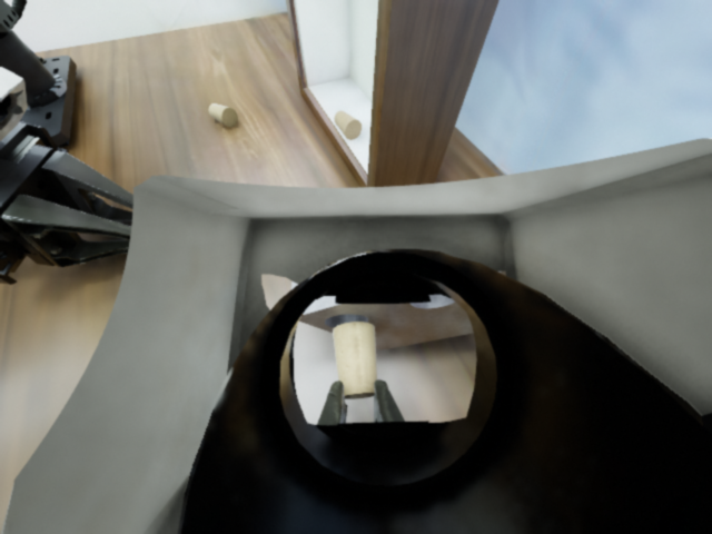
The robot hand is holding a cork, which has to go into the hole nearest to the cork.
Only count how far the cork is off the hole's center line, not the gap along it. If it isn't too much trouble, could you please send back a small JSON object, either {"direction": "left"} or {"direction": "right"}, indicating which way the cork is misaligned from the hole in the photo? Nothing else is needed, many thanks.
{"direction": "right"}
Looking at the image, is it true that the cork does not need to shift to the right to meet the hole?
Yes
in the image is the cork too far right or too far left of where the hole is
too far right
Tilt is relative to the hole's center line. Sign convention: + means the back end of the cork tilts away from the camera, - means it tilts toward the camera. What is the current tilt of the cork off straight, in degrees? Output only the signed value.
-4
